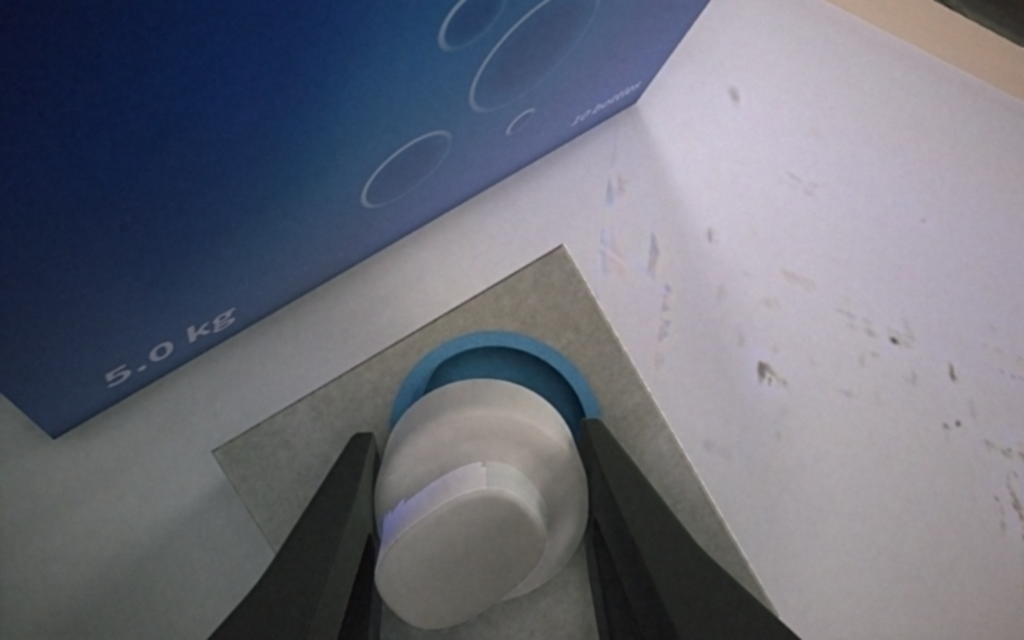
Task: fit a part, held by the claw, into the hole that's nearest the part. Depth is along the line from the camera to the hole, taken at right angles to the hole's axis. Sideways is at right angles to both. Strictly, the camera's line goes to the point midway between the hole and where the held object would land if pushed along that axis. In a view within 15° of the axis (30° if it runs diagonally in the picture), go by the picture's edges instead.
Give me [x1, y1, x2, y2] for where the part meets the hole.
[340, 230, 730, 620]
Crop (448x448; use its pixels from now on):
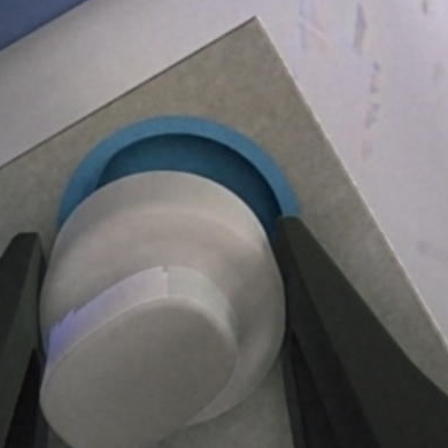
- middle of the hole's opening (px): (178, 238)
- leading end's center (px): (162, 275)
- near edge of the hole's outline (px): (218, 140)
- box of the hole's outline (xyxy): [73, 132, 286, 341]
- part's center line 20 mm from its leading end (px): (165, 348)
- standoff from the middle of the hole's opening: 13 mm
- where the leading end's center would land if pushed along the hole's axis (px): (172, 249)
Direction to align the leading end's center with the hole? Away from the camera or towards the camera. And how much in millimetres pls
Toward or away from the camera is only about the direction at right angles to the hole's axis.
towards, 2 mm
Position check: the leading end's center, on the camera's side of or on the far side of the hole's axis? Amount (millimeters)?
far side, 2 mm
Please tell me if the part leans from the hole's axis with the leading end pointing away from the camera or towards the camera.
towards
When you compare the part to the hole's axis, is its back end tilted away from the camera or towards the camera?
away
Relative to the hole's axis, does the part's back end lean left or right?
right
